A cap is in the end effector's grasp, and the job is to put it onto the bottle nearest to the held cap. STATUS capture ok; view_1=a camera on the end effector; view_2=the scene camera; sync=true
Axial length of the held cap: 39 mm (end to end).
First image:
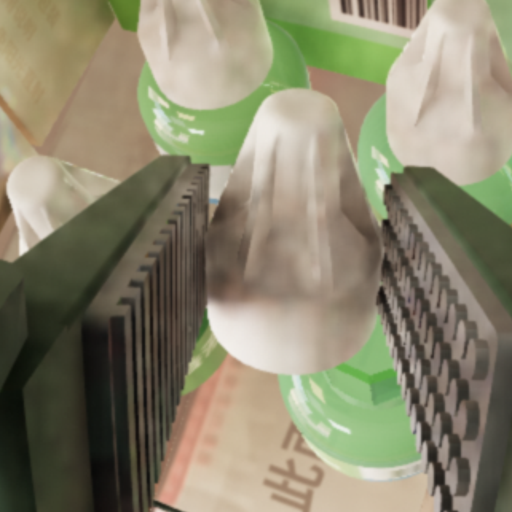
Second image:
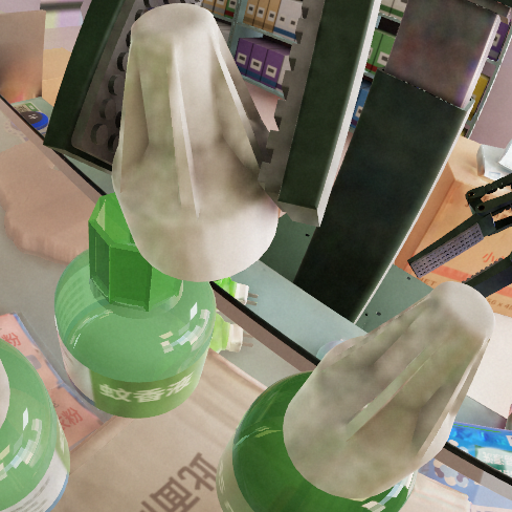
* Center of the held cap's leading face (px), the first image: (292, 307)
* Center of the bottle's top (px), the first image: (374, 320)
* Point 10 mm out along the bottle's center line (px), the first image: (372, 300)
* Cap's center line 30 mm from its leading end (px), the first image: (297, 161)
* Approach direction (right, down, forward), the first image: [0.11, 0.26, 0.96]
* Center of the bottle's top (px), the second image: (141, 217)
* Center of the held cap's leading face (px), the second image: (203, 215)
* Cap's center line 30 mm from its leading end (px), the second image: (180, 80)
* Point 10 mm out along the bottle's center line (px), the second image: (145, 175)
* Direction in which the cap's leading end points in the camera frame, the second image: [0.01, 0.65, 0.76]
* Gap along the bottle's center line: 7 mm
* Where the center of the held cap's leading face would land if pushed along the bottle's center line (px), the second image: (198, 242)
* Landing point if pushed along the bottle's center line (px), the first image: (297, 320)
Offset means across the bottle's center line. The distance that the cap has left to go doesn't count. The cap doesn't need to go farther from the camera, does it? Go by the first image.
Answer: No, it doesn't.
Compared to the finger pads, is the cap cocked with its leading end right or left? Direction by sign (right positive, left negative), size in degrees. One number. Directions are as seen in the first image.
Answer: +1
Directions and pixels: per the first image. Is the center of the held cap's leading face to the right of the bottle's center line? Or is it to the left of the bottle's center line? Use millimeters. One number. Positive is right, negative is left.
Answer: -12
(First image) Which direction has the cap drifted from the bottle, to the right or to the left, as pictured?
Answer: It has drifted to the left.
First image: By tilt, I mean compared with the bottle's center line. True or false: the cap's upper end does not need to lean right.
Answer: true
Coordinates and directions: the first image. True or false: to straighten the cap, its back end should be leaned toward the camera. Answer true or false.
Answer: true
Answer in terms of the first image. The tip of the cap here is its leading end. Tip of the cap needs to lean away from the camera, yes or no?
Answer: Yes
